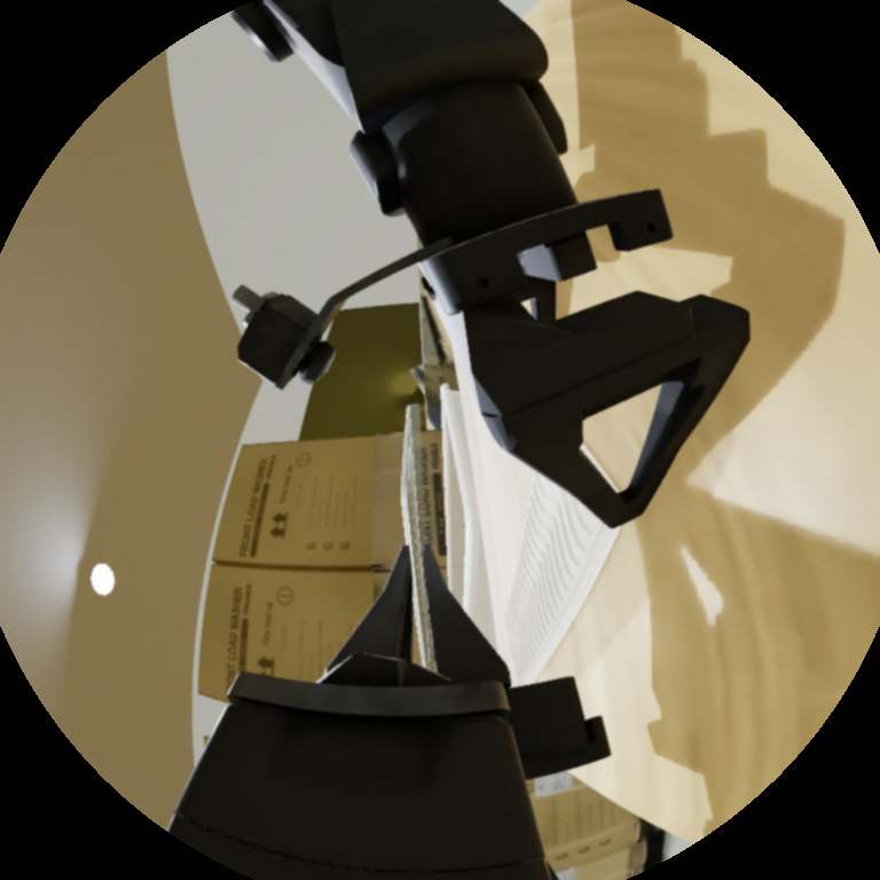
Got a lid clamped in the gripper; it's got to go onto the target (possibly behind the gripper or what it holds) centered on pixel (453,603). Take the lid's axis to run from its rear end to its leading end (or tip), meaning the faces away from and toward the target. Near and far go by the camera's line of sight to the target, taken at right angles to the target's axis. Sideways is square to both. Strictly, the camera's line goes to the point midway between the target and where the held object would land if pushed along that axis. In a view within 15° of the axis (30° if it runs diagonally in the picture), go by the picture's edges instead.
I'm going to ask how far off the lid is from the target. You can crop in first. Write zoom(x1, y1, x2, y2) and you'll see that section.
zoom(190, 280, 720, 810)
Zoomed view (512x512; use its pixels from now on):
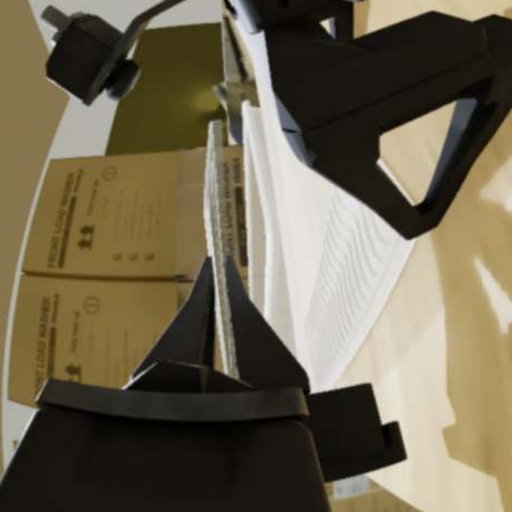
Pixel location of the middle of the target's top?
(254, 312)
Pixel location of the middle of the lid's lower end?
(232, 308)
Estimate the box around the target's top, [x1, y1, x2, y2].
[242, 96, 267, 420]
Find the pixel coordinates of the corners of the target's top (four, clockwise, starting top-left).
(242, 96), (267, 232), (260, 420), (251, 331)
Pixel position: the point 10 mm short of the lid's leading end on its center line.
(220, 308)
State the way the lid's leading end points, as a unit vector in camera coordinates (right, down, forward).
[1.00, -0.05, 0.05]
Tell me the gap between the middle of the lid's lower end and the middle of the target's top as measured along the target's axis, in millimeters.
16.4
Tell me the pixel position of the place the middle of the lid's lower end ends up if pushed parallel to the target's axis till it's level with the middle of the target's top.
(252, 306)
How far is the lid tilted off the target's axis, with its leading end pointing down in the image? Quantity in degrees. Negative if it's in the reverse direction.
0
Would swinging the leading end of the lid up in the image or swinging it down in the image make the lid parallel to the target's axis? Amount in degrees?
0°
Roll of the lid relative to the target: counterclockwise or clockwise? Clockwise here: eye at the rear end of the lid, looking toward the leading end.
Counterclockwise
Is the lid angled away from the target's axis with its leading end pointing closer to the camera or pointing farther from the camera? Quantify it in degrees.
1° farther
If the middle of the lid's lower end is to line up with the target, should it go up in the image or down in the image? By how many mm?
4.8 mm down
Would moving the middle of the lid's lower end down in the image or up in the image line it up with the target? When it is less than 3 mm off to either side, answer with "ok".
Down
